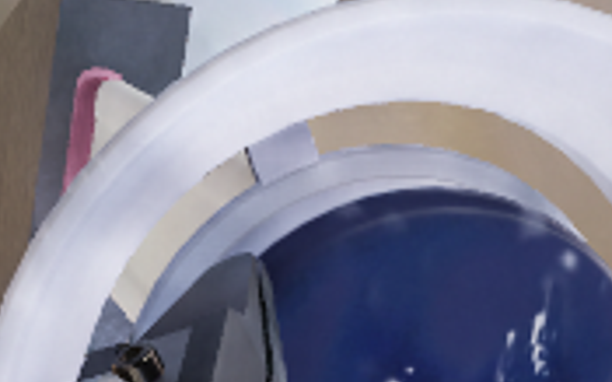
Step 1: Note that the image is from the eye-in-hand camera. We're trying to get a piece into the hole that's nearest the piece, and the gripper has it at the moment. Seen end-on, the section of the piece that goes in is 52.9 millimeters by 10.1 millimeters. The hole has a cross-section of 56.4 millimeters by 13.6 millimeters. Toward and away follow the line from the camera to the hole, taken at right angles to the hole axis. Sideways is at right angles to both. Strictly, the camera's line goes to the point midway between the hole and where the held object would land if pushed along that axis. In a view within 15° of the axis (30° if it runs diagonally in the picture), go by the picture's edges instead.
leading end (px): (101, 168)
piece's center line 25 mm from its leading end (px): (123, 187)
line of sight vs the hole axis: 21°
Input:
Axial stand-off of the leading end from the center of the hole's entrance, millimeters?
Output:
Can't tell exactly from this far: about 0 to 19 mm. A closer look would help.
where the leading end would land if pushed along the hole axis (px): (86, 162)
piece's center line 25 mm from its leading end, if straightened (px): (132, 181)
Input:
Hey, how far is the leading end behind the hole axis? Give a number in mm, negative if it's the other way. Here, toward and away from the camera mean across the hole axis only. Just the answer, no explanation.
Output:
-1.7
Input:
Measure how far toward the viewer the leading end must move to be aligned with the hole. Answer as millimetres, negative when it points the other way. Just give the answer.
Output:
-1.7
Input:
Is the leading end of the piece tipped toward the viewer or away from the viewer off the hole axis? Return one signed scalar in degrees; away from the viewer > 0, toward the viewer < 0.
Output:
5
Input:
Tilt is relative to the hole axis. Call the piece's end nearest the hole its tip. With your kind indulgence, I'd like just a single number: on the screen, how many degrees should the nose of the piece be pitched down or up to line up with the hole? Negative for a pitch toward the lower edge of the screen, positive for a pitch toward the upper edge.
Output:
-6°
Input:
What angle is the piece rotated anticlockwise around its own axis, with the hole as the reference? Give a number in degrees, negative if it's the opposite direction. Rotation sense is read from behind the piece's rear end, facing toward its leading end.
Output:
0
